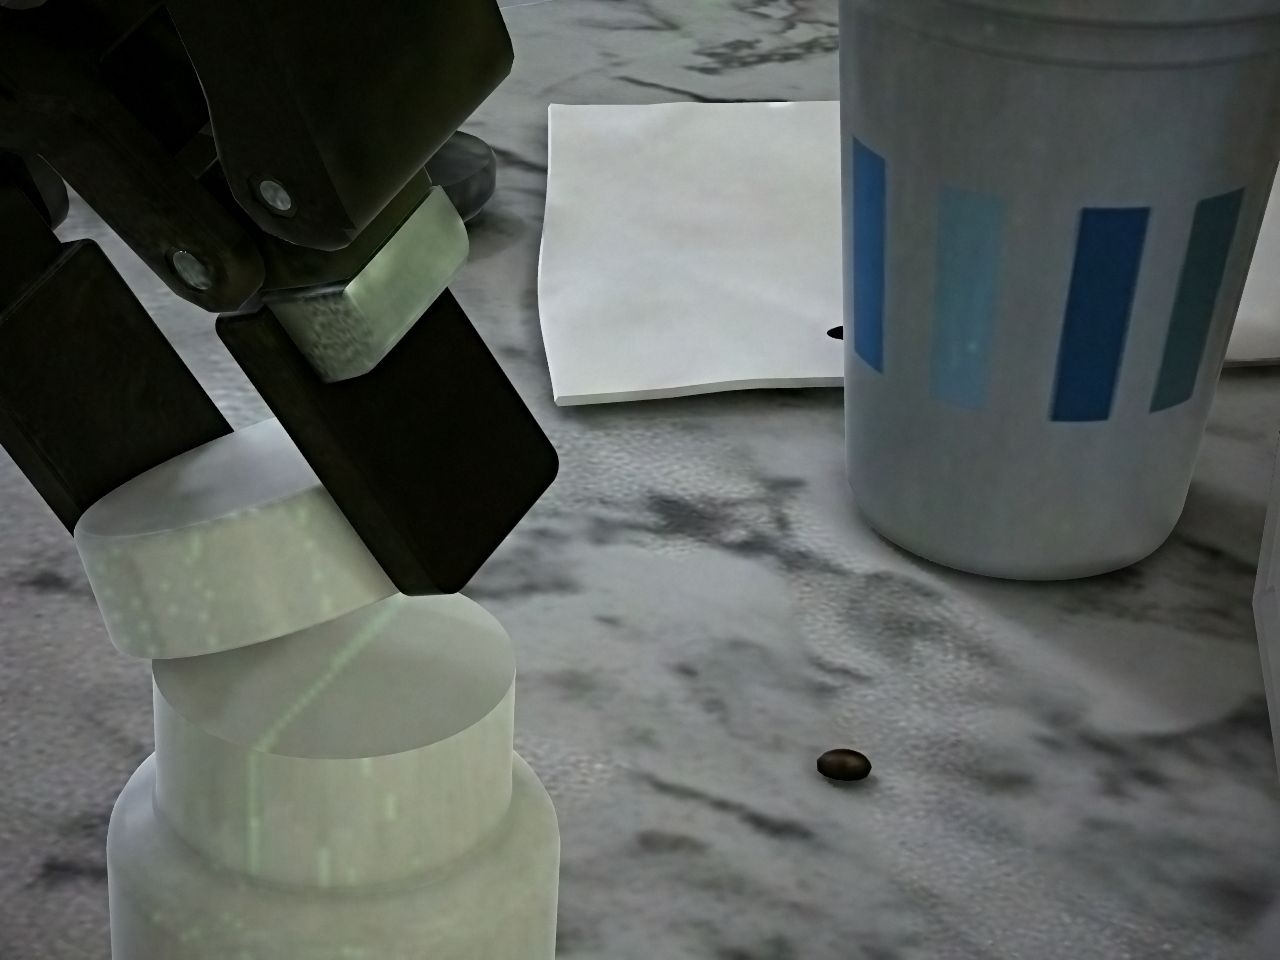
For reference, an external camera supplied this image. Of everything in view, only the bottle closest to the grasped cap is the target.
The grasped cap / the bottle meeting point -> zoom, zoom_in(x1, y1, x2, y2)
zoom_in(0, 240, 720, 960)
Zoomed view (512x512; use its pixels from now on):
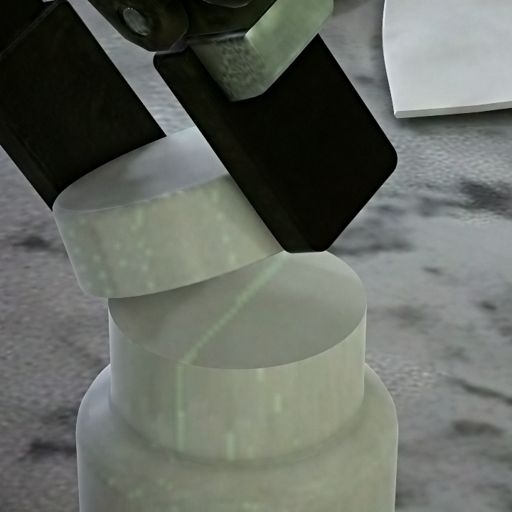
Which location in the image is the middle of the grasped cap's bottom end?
[226, 234]
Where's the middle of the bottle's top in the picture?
[238, 296]
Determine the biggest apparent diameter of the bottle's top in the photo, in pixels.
258
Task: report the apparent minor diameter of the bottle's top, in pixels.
138
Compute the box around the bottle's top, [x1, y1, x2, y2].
[108, 231, 366, 368]
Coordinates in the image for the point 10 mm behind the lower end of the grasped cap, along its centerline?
[204, 174]
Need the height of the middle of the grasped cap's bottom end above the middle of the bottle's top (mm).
14
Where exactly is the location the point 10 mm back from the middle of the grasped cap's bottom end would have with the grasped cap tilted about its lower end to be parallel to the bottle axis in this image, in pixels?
[226, 177]
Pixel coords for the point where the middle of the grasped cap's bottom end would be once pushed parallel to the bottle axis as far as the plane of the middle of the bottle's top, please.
[227, 309]
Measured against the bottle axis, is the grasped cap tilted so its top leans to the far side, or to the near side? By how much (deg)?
17° to the far side
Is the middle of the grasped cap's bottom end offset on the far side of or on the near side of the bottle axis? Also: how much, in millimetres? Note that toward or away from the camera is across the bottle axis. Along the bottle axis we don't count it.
4 mm to the near side
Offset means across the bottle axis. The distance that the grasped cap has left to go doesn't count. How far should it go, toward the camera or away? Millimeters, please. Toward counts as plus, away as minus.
-4 mm
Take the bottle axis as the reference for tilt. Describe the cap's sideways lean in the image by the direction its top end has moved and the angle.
Left, 19°
